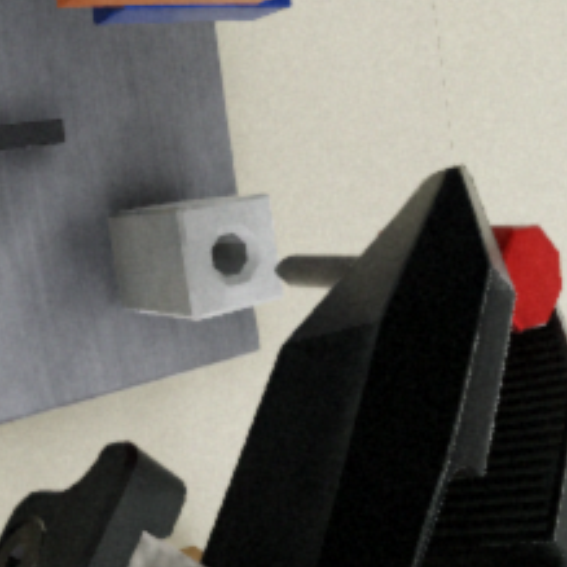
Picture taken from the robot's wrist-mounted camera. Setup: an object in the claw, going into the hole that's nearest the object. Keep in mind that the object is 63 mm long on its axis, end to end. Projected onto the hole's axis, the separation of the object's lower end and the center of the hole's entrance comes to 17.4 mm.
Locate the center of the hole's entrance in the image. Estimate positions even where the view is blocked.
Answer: (234, 254)
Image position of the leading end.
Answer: (279, 269)
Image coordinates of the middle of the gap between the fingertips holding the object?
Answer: (480, 223)
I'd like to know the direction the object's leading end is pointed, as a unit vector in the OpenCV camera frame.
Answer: [-0.65, 0.02, 0.76]
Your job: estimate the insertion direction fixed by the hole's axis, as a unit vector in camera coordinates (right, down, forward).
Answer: [-0.66, 0.02, 0.76]
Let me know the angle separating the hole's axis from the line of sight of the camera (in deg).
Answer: 33
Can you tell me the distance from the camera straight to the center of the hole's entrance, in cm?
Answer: 18.4 cm
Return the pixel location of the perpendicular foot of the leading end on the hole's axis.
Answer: (282, 255)
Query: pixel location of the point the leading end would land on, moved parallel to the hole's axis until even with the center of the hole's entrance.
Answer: (231, 268)
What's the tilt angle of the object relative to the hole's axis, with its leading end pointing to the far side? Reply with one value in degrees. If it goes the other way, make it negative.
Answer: 1
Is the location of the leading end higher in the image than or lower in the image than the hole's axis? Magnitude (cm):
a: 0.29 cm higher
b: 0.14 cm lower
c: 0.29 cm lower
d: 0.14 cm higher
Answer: c
